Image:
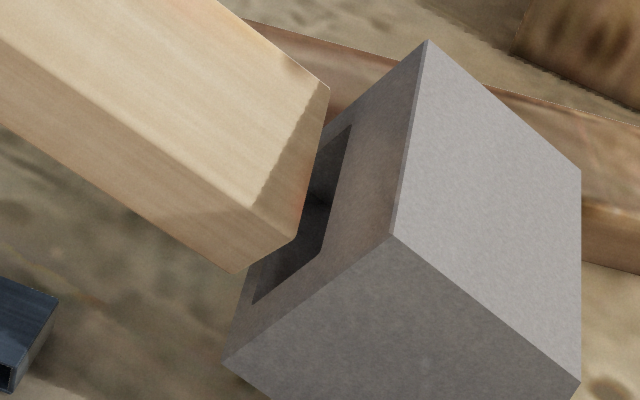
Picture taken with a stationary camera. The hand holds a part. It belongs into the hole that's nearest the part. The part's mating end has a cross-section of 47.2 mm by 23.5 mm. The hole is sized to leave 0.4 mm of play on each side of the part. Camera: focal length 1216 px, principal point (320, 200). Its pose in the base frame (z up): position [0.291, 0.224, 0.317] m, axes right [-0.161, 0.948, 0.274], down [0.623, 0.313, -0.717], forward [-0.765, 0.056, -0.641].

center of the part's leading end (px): (284, 181)
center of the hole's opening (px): (303, 211)
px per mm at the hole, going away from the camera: 1.3
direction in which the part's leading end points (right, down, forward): [0.74, 0.53, 0.42]
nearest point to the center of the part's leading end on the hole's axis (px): (282, 194)
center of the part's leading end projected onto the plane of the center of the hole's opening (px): (305, 197)
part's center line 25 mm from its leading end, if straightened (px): (201, 116)
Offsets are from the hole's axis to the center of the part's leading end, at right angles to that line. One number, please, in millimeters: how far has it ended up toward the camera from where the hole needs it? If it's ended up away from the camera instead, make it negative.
-5.0 mm
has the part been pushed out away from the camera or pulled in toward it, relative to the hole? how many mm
pushed out away from the camera, 5.0 mm
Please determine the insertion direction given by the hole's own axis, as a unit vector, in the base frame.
[0.00, 0.91, -0.41]
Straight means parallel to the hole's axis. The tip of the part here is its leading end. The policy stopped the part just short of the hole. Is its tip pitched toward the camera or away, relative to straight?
Its tip is pitched away from the camera.
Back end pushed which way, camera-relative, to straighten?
Away from the camera.
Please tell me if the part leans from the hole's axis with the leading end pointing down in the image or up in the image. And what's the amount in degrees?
2° up
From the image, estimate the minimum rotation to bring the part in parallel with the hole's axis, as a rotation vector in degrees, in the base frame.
[2, -3, -6]
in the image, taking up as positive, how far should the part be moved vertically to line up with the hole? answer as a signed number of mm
-2.8 mm
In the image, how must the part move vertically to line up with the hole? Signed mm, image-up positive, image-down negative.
-2.8 mm
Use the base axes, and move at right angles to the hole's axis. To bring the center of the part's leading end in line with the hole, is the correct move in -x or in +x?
+x
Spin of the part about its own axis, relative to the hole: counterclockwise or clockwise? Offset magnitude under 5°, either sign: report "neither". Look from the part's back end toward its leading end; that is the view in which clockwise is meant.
clockwise
